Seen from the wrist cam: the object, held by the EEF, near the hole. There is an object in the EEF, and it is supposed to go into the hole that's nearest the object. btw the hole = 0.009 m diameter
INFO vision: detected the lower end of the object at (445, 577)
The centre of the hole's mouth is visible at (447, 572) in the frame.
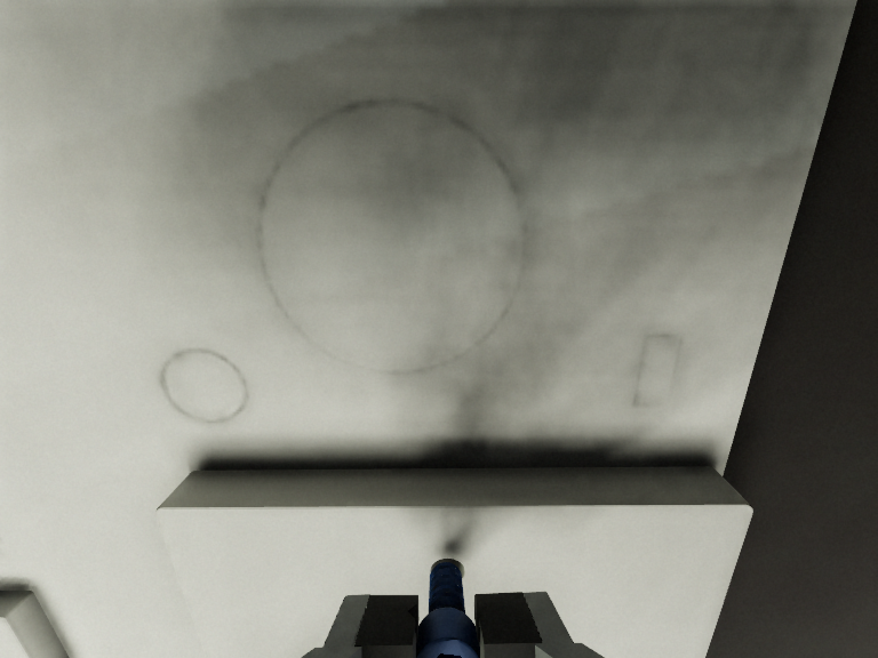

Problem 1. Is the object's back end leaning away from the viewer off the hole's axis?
No
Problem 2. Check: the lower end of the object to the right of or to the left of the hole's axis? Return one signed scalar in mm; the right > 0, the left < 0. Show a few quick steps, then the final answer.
Leading end at (445, 577), hole at (447, 572)
Gap along the axis ≈ 4.5 mm
Pushed straight in, it lands at (445, 560)
Its miss has a component of 2.0 px to the left
Scale that way ≈ 3.76 px/mm
Offset = 2.0 / 3.76 = 0.5 mm
Answer: -0.5
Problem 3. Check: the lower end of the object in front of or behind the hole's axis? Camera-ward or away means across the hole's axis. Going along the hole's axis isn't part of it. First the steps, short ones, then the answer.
Leading end at (445, 577), hole at (447, 572)
Gap along the axis ≈ 4.5 mm
Pushed straight in, it lands at (445, 560)
Its miss has a component of 11.1 px toward the viewer
Scale that way ≈ 2.74 px/mm
Offset = 11.1 / 2.74 = 4.1 mm
Answer: In front
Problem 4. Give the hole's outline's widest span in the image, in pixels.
34 px
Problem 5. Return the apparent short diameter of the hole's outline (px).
24 px
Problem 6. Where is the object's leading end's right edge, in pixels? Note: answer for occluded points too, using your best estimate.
(462, 577)
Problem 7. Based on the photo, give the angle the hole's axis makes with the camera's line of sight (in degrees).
53°
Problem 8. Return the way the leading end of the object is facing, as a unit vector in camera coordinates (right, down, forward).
[0.01, 0.06, 1.00]
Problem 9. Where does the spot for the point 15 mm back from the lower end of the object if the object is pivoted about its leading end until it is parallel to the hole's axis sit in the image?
(445, 644)
